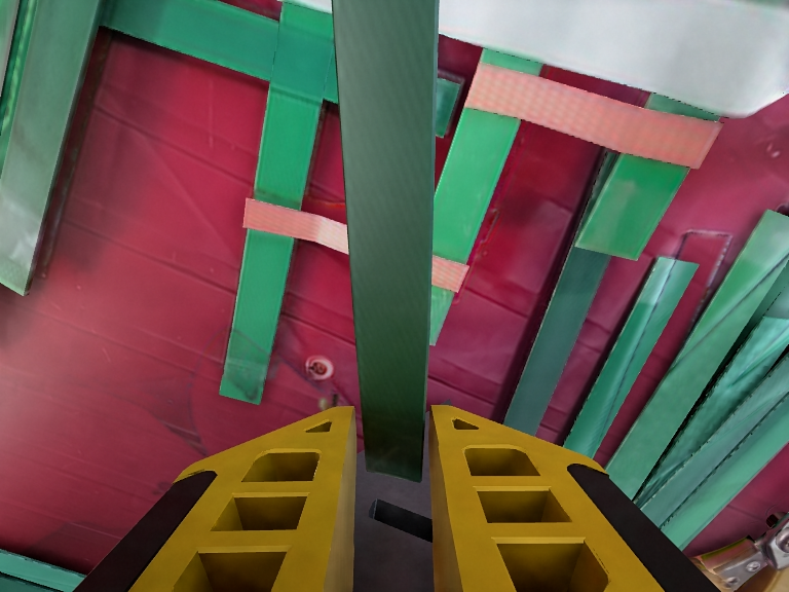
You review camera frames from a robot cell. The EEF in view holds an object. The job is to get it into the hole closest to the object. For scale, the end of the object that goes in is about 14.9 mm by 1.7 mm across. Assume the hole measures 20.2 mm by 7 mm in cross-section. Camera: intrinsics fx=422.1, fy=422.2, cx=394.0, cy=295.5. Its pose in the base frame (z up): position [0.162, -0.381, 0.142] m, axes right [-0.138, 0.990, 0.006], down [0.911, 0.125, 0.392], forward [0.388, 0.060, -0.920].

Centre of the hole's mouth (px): x=404, y=519
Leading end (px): x=393, y=476
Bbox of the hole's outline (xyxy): [368, 498, 439, 542]
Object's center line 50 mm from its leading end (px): x=383, y=294
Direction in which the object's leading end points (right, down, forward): [0.04, 0.87, 0.50]
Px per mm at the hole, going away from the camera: 3.1
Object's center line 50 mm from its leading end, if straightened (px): x=429, y=283
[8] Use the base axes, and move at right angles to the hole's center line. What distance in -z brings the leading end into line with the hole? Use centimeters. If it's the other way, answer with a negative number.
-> 0.73
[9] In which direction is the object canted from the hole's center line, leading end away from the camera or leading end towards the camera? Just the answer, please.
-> Away
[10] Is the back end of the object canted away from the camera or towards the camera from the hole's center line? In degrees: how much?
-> Towards, 9 degrees
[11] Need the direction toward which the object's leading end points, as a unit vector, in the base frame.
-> [0.98, 0.17, -0.12]
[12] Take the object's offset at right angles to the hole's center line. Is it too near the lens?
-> Yes
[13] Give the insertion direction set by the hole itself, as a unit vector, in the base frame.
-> [1.00, 0.00, 0.00]
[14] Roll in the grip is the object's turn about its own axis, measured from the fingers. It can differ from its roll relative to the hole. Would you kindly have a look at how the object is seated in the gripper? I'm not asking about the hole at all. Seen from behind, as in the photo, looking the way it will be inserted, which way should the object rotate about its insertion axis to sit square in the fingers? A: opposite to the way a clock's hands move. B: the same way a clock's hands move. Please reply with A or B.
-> A
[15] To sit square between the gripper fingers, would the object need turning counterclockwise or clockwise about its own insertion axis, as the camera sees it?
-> Counterclockwise
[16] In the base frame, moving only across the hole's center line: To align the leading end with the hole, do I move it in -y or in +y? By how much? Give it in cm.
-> +y, 0.62 cm
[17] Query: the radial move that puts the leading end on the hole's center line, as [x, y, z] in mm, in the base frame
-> [0.0, 6.2, -7.3]
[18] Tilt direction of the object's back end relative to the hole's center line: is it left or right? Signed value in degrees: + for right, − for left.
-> -9
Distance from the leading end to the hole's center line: 0.96 cm
